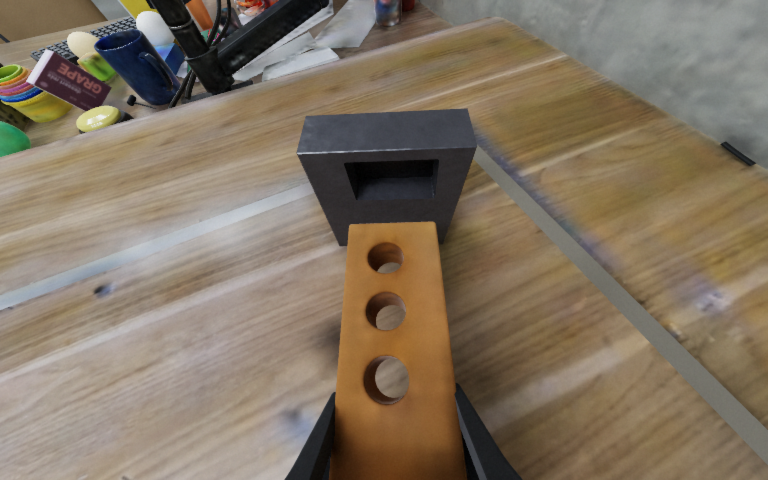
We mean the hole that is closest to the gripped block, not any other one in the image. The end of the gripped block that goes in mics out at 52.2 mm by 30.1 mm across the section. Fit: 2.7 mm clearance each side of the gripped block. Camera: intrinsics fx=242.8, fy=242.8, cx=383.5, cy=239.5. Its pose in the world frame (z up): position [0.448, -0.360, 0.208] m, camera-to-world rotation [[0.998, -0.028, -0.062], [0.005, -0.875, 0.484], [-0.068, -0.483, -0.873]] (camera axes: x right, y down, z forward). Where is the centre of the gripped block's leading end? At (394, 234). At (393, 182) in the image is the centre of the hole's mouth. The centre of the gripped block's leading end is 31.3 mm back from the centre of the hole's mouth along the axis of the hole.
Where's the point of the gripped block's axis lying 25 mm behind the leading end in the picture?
(394, 272)
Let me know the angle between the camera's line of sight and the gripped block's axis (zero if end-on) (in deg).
61
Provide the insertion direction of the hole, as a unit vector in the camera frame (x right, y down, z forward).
[0.01, -0.88, 0.48]
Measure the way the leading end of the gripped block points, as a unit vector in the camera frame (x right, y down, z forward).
[0.01, -0.88, 0.47]
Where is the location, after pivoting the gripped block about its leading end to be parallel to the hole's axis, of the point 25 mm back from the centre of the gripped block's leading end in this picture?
(395, 272)
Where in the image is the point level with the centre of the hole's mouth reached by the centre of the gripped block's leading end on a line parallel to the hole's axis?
(393, 195)
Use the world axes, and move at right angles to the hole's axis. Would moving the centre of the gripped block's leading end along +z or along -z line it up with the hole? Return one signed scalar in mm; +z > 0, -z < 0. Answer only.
13.5
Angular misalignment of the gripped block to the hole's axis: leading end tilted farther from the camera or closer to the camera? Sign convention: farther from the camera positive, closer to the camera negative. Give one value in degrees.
-1
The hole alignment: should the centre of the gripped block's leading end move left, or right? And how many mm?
0.1 mm left
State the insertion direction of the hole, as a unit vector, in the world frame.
[0.00, 1.00, 0.00]
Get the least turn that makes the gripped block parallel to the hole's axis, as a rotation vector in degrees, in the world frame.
[-1, 0, 0]
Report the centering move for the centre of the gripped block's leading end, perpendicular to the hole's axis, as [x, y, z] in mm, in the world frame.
[0.2, 0.0, 13.5]
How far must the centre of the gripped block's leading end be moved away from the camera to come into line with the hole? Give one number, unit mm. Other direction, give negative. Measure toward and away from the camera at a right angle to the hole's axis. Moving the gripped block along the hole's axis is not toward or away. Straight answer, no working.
-13.5
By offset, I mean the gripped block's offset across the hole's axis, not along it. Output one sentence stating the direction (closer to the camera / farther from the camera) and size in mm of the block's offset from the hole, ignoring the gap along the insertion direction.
The block is 13.5 mm farther from the camera.
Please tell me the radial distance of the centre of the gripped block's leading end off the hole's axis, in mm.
13.5
